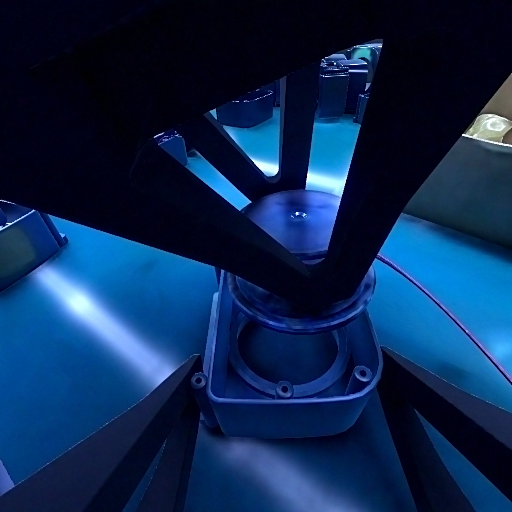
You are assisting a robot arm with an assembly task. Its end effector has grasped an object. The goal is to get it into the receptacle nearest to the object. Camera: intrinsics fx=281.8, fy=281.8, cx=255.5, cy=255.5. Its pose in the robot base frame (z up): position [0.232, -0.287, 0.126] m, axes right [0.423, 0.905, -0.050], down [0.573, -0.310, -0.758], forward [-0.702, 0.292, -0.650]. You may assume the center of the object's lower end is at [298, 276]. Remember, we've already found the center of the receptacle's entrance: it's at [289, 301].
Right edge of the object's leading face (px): [372, 278]
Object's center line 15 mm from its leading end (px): [298, 244]
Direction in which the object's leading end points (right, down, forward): [0.09, 0.77, 0.63]
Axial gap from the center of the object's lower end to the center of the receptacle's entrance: 14.4 mm
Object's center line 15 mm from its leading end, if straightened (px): [300, 244]
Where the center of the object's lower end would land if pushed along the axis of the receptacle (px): [296, 301]

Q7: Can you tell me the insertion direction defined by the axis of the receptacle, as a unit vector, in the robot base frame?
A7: [0.00, 0.00, -1.00]

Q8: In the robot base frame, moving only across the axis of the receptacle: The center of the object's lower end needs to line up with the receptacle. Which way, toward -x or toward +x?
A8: -x

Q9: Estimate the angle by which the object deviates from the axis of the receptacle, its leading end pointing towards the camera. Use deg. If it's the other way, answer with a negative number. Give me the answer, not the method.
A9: 1

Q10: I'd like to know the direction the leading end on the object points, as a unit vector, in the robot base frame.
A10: [0.04, 0.03, -1.00]

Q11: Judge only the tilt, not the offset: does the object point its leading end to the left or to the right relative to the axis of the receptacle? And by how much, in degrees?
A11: Right, 3°

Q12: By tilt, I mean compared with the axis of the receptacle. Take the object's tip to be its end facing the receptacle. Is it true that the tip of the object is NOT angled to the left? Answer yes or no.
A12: yes

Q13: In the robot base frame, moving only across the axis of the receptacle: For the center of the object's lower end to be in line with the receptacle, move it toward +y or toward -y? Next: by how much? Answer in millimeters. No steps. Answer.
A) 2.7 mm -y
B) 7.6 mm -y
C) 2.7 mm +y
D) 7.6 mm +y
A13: A
